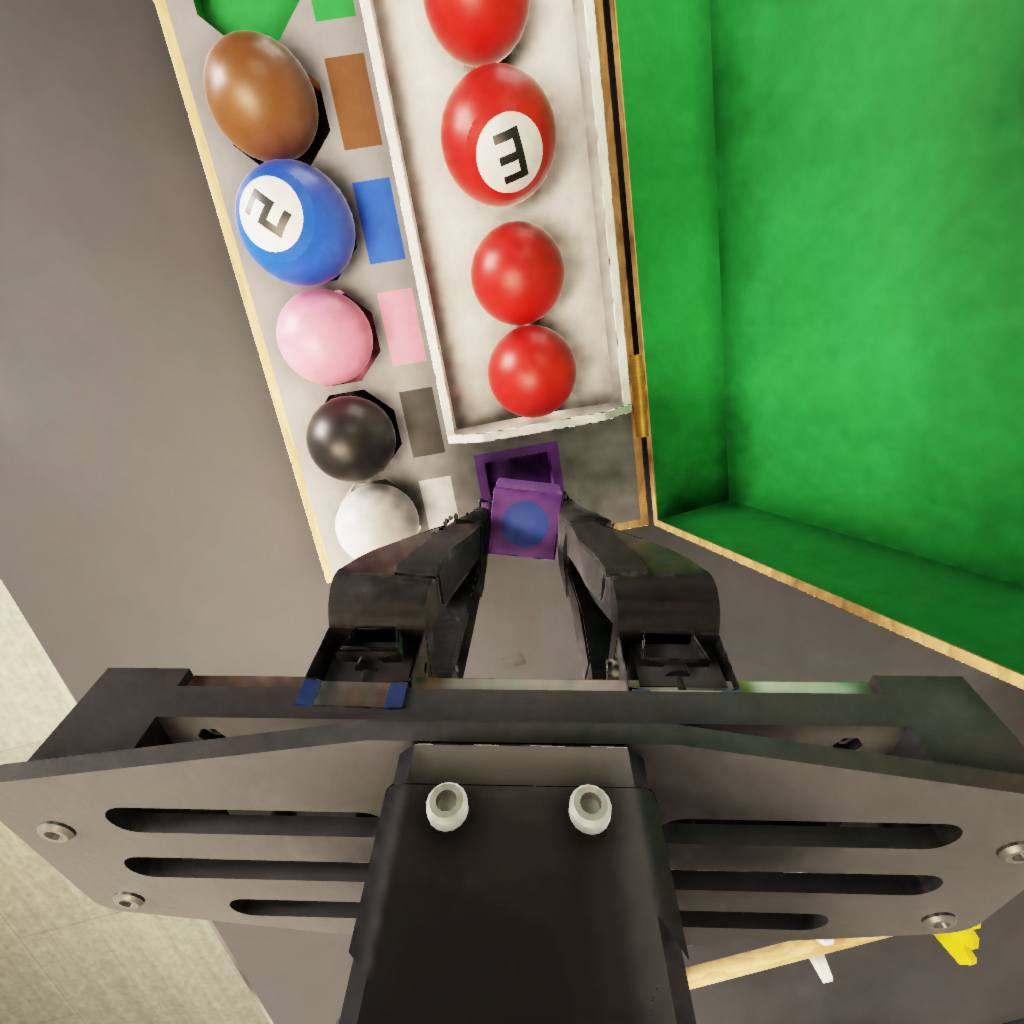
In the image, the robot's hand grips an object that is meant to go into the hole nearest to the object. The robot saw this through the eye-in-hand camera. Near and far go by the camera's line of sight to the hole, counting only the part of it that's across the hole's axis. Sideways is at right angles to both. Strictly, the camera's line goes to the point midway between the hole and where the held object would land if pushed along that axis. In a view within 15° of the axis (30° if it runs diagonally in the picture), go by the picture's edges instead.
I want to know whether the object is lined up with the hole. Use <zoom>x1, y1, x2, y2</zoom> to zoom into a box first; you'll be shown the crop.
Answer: <zoom>440, 380, 630, 570</zoom>
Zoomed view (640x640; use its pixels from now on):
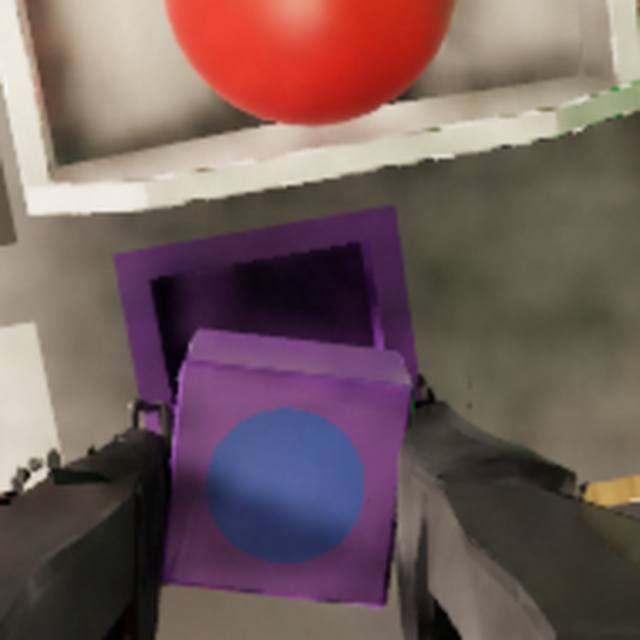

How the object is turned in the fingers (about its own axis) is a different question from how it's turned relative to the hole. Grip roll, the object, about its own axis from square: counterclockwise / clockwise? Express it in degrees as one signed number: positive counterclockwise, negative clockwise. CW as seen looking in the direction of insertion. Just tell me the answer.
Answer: -7

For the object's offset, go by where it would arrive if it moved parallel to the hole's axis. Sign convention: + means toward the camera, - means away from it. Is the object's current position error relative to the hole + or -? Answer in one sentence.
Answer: The error is -.

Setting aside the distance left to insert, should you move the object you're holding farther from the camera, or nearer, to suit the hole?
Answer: Nearer

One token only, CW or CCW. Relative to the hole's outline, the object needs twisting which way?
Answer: CCW

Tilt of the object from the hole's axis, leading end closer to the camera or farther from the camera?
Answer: Farther

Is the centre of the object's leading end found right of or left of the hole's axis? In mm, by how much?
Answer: Left, 2 mm

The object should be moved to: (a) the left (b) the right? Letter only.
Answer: b

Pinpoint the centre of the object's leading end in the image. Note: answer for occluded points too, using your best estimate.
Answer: (287, 440)

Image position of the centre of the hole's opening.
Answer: (276, 367)

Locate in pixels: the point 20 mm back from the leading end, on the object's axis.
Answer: (285, 482)

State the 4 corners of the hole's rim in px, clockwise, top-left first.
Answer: (148, 278), (372, 242), (398, 453), (183, 488)

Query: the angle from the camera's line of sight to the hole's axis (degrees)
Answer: 15°

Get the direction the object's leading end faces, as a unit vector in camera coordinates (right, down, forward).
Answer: [0.03, -0.20, 0.98]

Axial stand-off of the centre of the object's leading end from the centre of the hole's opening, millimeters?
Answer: Can't tell exactly when looking along the axis: roughly 8 to 28 mm. A look from the side would settle it.

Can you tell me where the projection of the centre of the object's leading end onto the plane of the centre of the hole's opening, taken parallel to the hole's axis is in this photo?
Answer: (275, 407)
